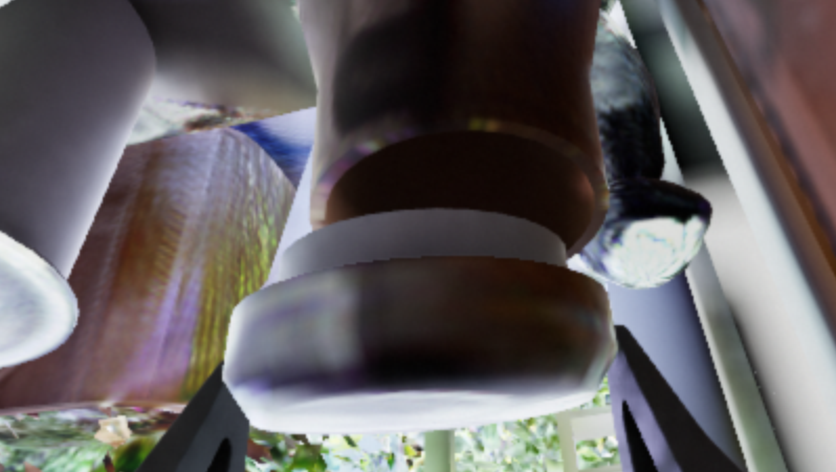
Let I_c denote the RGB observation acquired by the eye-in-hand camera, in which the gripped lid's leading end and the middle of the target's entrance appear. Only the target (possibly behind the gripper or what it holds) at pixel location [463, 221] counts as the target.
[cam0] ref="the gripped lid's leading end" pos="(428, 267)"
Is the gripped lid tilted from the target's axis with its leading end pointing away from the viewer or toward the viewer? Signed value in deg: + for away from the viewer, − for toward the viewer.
-11
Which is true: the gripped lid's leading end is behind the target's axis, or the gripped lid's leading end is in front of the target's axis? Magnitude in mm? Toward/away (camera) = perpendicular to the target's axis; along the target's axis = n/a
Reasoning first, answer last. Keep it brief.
Leading end at (428, 267), target at (463, 221)
Gap along the axis ≈ 18.9 mm
Pushed straight in, it lands at (428, 202)
Its miss has a component of 19.6 px toward the viewer
Scale that way ≈ 2.2 px/mm
Offset = 19.6 / 2.2 = 8.9 mm
So: in front, 8.9 mm
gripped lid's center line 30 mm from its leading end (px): (430, 402)
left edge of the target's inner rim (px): (325, 226)
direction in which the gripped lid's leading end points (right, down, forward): [-0.09, -0.86, 0.50]
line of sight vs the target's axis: 56 degrees
